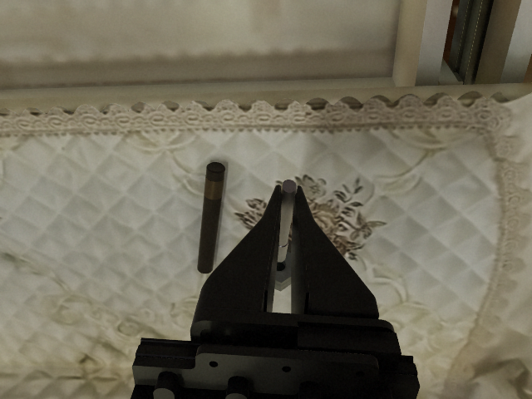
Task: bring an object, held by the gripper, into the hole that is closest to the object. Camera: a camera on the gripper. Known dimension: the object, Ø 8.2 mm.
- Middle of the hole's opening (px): (279, 264)
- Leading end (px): (280, 256)
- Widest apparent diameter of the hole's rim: 13 px
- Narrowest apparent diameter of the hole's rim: 13 px
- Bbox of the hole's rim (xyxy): [272, 258, 285, 271]
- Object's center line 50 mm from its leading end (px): (282, 240)
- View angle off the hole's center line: 15°
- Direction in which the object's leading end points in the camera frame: [0.00, 0.32, 0.95]
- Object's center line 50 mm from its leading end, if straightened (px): (281, 234)
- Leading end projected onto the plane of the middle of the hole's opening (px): (279, 264)

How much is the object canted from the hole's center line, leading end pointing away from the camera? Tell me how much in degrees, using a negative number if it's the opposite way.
5

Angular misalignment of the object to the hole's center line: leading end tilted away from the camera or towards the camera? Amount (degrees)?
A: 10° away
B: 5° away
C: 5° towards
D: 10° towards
B
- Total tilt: 5°
